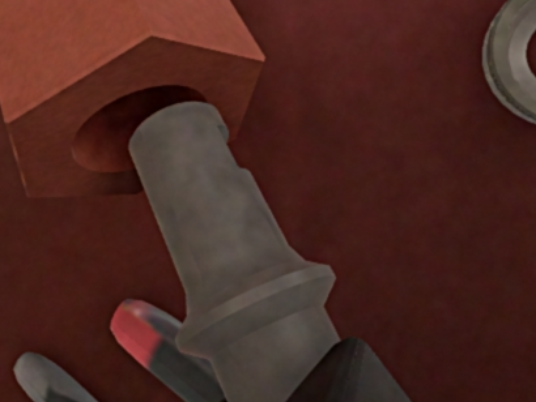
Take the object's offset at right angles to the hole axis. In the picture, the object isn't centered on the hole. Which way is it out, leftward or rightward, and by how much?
Rightward, 5.0 mm
